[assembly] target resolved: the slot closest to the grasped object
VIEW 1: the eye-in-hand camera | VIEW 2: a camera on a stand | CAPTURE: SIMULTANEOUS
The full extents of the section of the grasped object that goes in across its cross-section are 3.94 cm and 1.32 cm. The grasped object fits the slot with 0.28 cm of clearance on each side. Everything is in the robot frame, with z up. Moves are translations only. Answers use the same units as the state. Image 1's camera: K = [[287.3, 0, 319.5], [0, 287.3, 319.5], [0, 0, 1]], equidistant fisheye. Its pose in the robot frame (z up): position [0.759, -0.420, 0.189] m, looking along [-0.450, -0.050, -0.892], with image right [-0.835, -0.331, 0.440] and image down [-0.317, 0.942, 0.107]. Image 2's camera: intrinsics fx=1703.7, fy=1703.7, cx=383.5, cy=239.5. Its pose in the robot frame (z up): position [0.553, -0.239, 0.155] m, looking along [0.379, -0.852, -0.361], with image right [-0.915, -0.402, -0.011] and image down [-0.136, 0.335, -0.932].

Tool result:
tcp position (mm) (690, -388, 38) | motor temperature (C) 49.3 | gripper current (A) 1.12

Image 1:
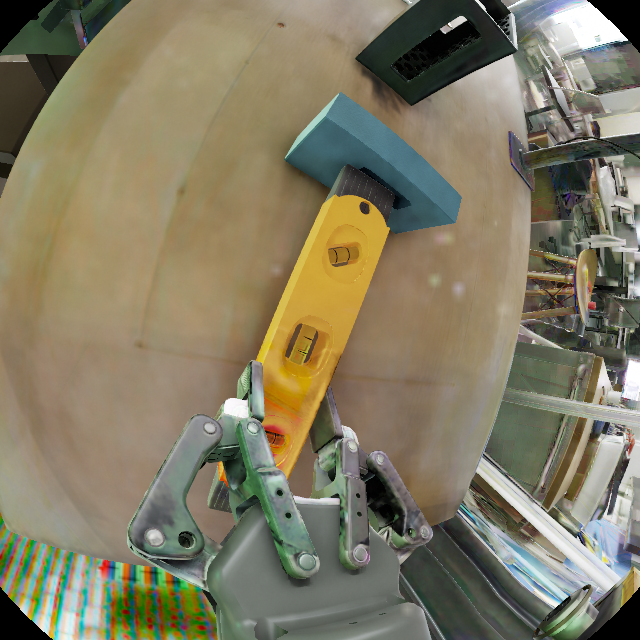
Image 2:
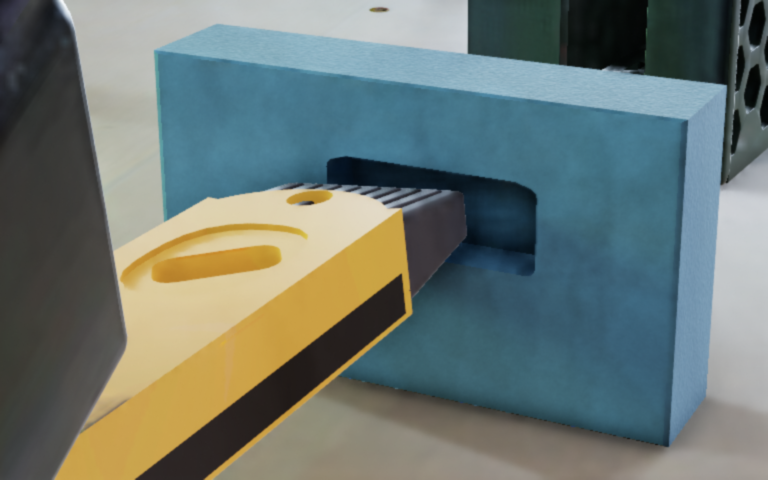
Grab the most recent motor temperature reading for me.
49.3 C

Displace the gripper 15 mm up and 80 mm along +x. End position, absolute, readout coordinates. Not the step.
(770, -388, 53)
